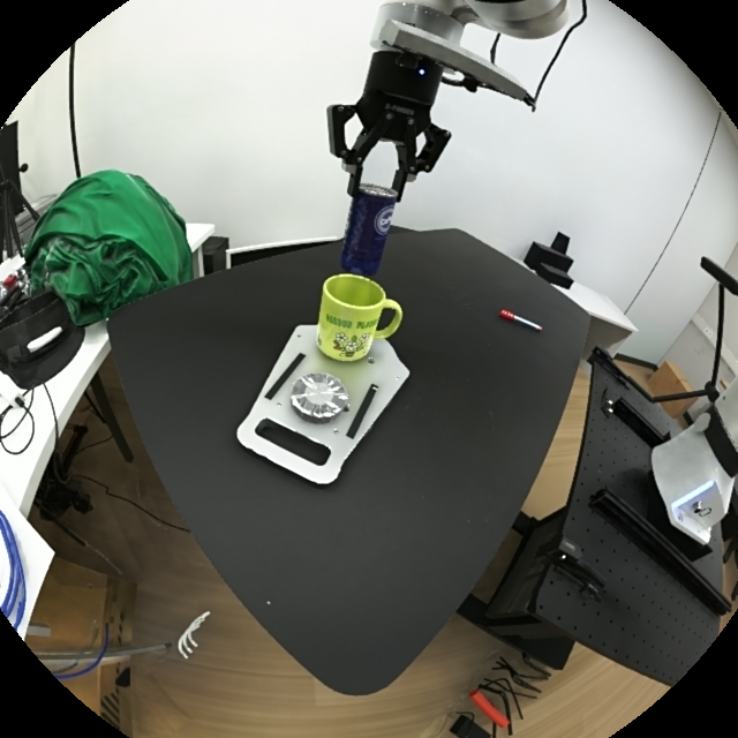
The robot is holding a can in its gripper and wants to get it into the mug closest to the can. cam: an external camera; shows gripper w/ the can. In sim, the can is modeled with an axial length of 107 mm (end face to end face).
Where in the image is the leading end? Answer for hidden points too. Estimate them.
(359, 266)
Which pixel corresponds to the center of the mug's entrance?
(355, 289)
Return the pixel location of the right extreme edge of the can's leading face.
(377, 270)
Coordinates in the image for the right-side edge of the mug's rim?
(383, 296)
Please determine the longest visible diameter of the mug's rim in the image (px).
58
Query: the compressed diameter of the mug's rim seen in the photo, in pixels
29
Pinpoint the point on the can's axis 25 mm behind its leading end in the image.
(362, 249)
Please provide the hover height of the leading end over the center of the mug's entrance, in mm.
33.4
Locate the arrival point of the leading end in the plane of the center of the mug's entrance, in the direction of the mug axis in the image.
(354, 288)
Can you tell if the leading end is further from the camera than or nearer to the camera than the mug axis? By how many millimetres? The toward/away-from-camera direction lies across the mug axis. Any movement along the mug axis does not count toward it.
Can't tell exactly from this view: somewhere between 1.0 mm further and 14.0 mm further. I'd look again from closer, or from another side.
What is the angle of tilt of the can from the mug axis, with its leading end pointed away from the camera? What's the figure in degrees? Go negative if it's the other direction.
1
